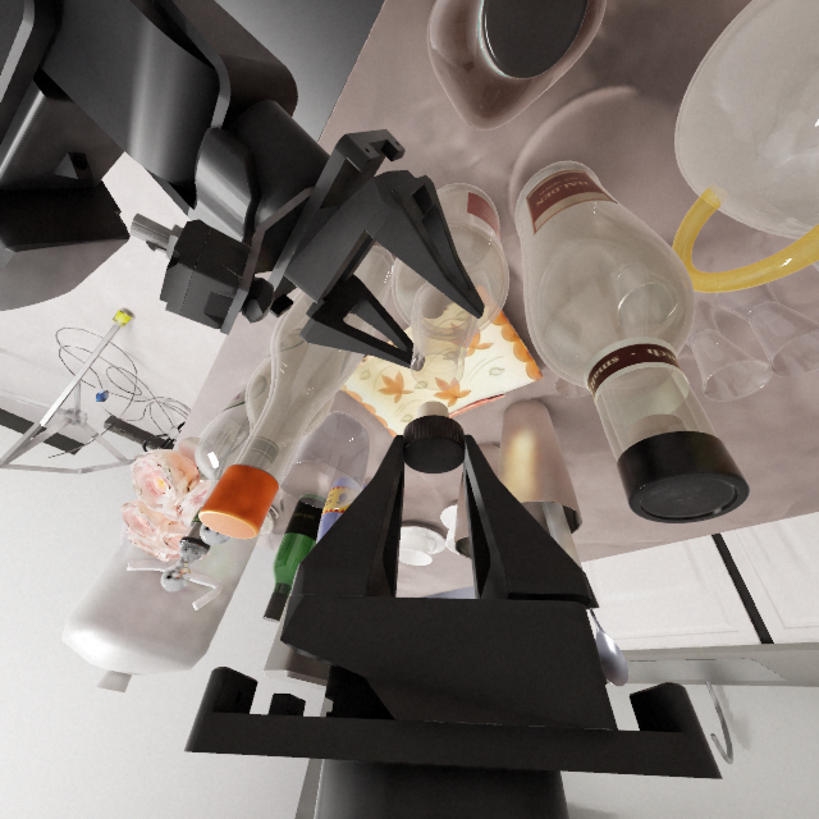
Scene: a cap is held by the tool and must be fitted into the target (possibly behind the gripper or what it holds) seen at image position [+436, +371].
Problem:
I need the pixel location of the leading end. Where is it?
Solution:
[432, 410]

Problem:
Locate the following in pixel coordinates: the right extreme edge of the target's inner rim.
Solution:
[457, 374]

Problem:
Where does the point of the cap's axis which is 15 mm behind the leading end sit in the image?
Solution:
[433, 434]

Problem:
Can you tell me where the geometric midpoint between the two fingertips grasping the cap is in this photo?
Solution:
[433, 443]

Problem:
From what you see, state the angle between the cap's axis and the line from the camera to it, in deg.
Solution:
47.3

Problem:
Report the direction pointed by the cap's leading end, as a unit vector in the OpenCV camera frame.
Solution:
[0.03, -0.73, 0.68]

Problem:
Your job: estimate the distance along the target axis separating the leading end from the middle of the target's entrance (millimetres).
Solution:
33

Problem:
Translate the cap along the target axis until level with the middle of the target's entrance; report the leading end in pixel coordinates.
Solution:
[438, 367]

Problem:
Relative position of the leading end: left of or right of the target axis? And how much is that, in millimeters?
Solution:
1 mm right

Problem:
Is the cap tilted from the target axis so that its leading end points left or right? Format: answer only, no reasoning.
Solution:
Left

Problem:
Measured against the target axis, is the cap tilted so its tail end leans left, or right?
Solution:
Right

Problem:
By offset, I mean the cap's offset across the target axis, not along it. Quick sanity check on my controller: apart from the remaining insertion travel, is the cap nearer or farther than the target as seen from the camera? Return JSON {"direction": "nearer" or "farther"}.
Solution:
{"direction": "nearer"}

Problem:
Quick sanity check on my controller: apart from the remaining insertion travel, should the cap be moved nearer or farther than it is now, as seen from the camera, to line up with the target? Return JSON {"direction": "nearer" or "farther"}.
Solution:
{"direction": "farther"}
